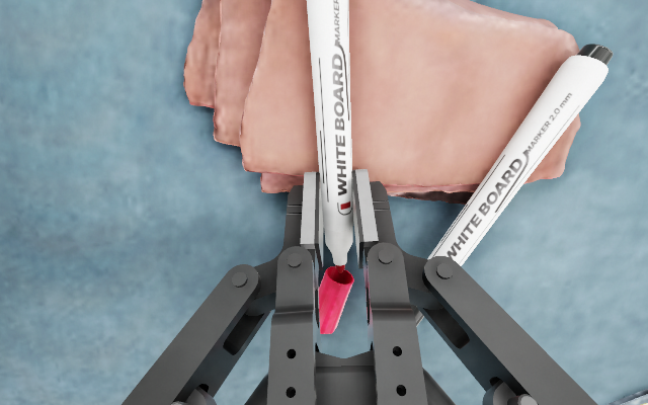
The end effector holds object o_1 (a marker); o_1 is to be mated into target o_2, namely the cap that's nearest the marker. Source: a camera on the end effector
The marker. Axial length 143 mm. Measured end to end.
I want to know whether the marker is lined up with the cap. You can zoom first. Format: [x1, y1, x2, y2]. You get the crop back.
[290, 200, 400, 310]
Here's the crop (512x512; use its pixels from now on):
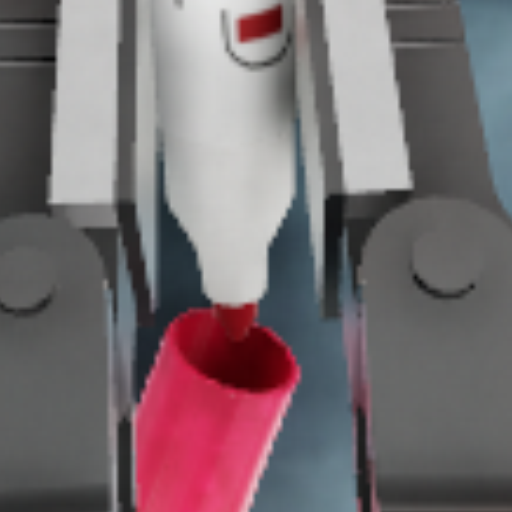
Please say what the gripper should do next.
Tilt the marker's back end 20° to the right and 6° further from the camera, pivoting on its leading end. Then guide it straight in.
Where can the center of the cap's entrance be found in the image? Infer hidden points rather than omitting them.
[233, 351]
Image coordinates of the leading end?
[237, 336]
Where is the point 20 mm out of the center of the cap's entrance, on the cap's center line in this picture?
[295, 191]
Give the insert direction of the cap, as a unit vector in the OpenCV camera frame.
[-0.29, 0.89, 0.36]
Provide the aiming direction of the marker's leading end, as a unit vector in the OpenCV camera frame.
[0.06, 0.92, 0.38]
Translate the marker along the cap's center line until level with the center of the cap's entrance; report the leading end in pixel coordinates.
[232, 349]
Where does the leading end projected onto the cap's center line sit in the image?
[238, 338]
